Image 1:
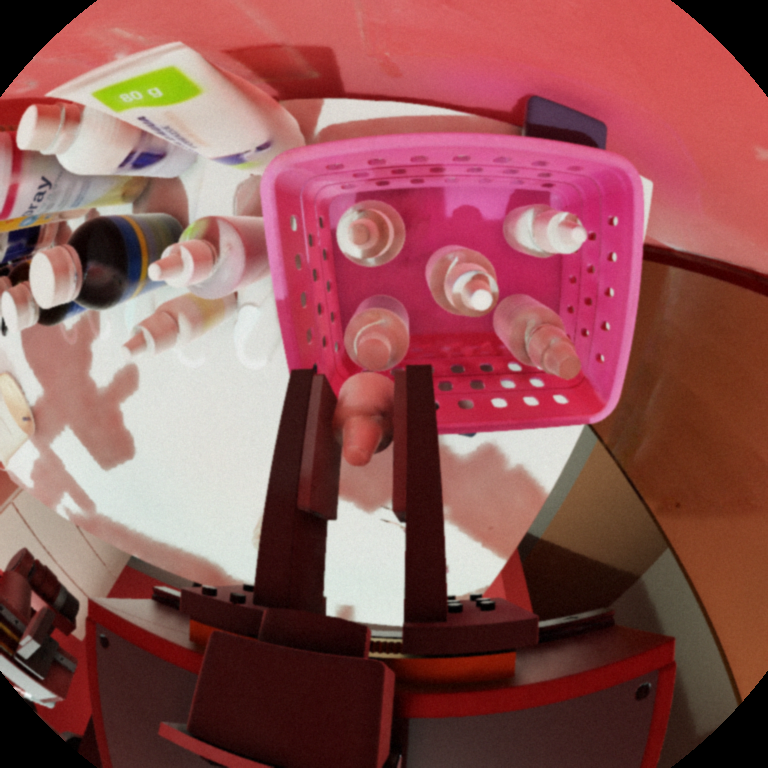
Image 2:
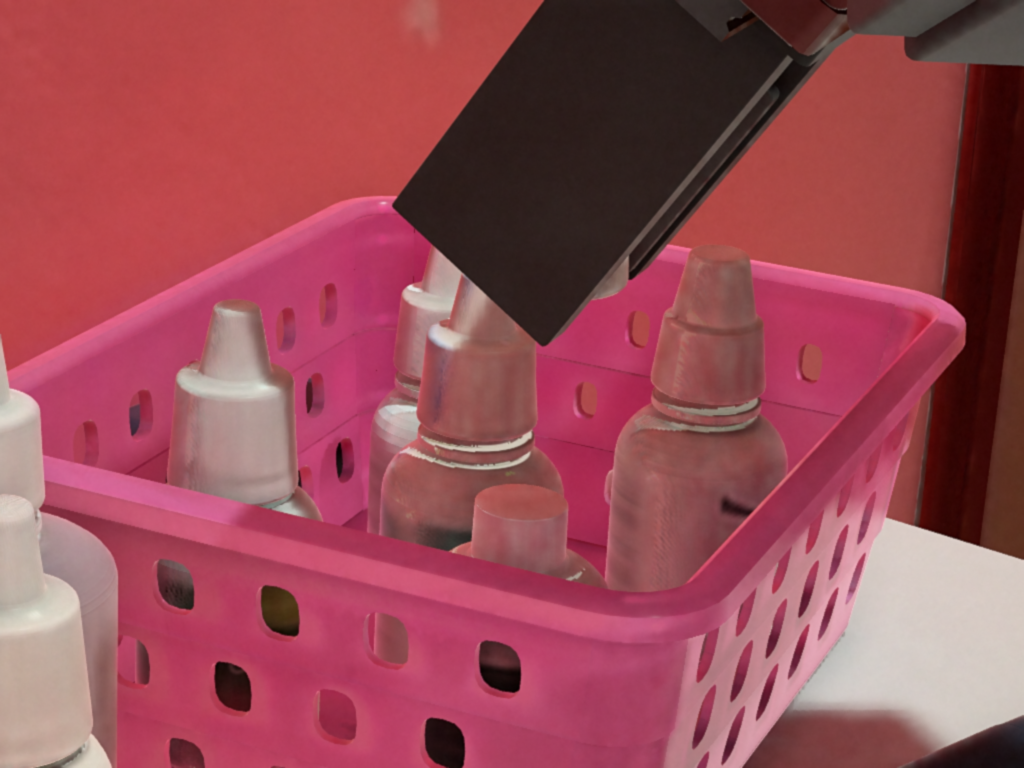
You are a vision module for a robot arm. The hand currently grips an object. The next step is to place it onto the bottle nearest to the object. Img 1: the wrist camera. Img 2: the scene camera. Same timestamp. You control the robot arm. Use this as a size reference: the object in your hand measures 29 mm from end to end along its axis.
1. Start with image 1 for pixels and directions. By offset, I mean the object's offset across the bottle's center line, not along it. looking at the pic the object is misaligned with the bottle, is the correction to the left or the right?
to the left
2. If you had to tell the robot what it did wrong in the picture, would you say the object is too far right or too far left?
I'd say it's too far right.
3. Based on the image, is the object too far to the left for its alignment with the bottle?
No
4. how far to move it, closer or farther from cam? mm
closer, 1.6 mm
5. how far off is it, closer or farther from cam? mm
farther, 1.6 mm
